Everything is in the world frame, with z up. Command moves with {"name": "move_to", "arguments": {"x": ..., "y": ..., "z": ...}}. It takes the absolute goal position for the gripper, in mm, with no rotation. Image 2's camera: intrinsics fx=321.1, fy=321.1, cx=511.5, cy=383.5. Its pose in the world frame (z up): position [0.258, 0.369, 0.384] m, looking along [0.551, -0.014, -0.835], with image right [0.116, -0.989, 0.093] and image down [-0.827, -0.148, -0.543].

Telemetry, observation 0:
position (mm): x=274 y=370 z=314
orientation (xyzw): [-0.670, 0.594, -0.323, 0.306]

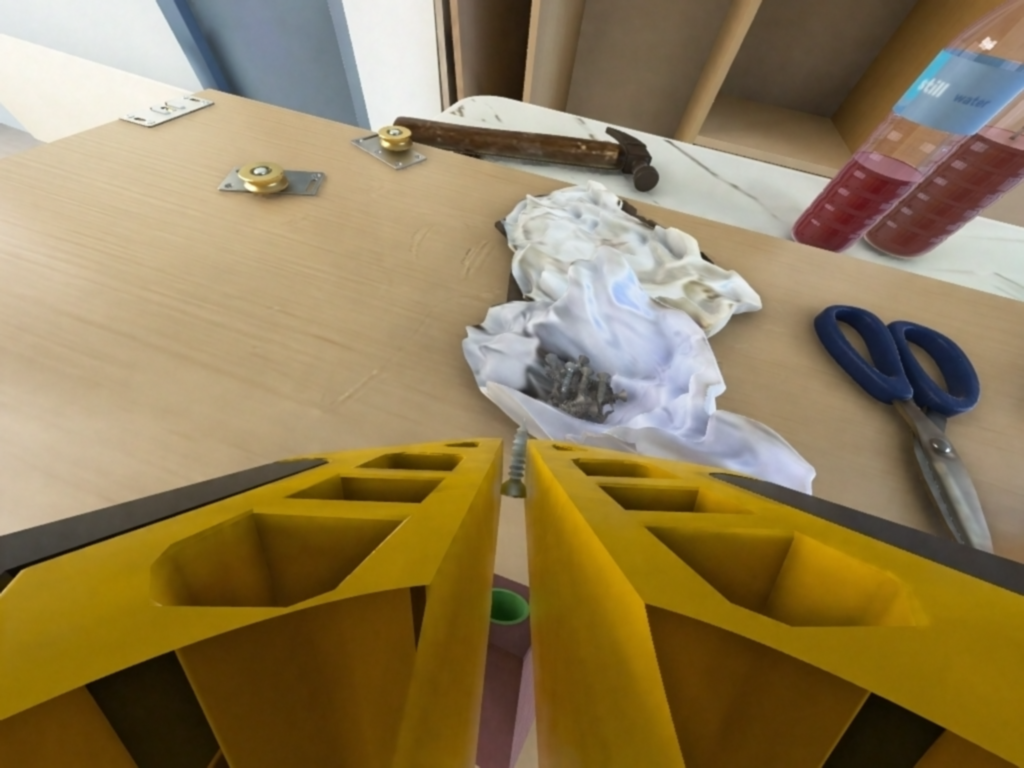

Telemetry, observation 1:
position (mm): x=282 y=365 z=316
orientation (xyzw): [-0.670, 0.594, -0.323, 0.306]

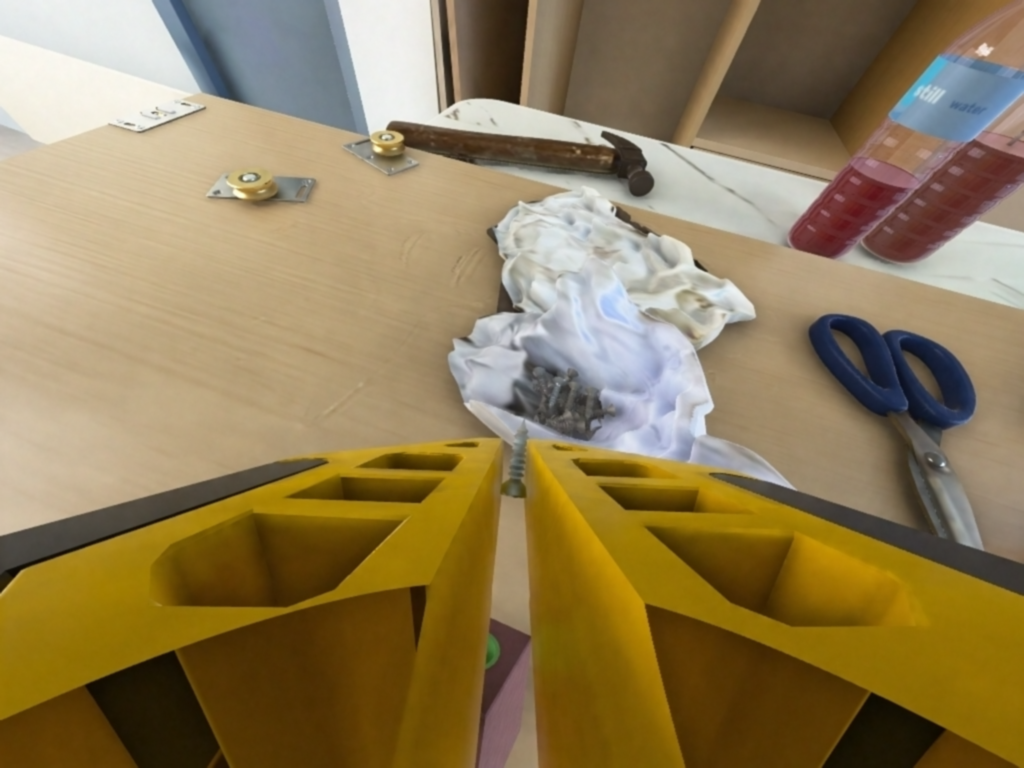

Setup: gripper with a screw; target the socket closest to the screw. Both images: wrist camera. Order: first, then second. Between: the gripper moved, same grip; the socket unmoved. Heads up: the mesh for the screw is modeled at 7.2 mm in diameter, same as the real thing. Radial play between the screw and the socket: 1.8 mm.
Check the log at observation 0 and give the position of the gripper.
x=274 y=370 z=314
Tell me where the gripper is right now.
x=282 y=365 z=316
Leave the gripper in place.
{"name": "move_to", "arguments": {"x": 282, "y": 365, "z": 316}}
